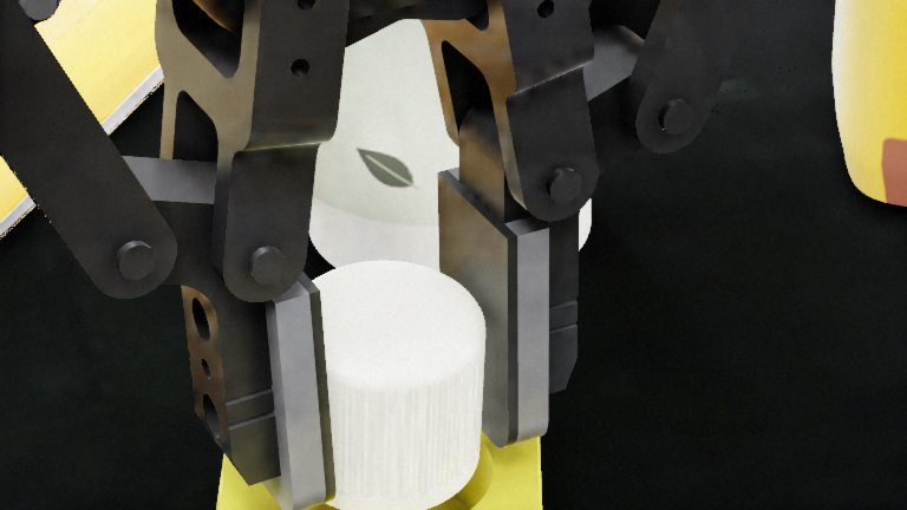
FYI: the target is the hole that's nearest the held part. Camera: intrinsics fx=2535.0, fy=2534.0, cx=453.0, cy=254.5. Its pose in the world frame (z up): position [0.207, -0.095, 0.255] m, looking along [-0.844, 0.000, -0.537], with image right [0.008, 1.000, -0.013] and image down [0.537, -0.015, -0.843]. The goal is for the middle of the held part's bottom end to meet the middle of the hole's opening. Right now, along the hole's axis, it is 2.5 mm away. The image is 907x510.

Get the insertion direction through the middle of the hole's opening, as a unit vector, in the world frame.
[0.00, 0.00, -1.00]
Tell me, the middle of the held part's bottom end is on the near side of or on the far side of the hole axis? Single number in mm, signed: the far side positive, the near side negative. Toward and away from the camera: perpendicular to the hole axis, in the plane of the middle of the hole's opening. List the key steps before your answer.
Bottom at (382, 448), hole at (389, 469)
Gap along the axis ≈ 2.5 mm
Pushed straight in, it lands at (382, 462)
Its miss has a component of 7.3 px to the far side
Scale that way ≈ 4.05 px/mm
Offset = 7.3 / 4.05 = 1.8 mm
So: 1.8
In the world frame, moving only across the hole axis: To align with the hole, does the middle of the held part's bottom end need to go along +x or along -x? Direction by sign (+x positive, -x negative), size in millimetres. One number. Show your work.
Move right ≈ 1.0 mm, along [-0.04, 1.00, 0.00]
Move to the far side ≈ -1.8 mm, along [-1.00, -0.04, 0.00]
x: 1.0 × -0.04 + -1.8 × -1.0 = 1.8 mm
So: 1.8
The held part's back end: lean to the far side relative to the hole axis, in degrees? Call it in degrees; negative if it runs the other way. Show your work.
Bottom at (382, 448)
20 mm back along its center line: (384, 347)
If it were straight, that would be at (378, 338)
The difference has a component of 8.0 px to the near side
At about 3.9 px/mm, that's 8.0 / 3.9 = 2.1 mm
Its back end leans asin(2.1 / 20) = 6° that way, so its bottom points to the far side
So: -6
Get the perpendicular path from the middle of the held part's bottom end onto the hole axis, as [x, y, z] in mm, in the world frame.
[1.8, 1.0, 0.0]
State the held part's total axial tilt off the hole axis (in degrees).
6°
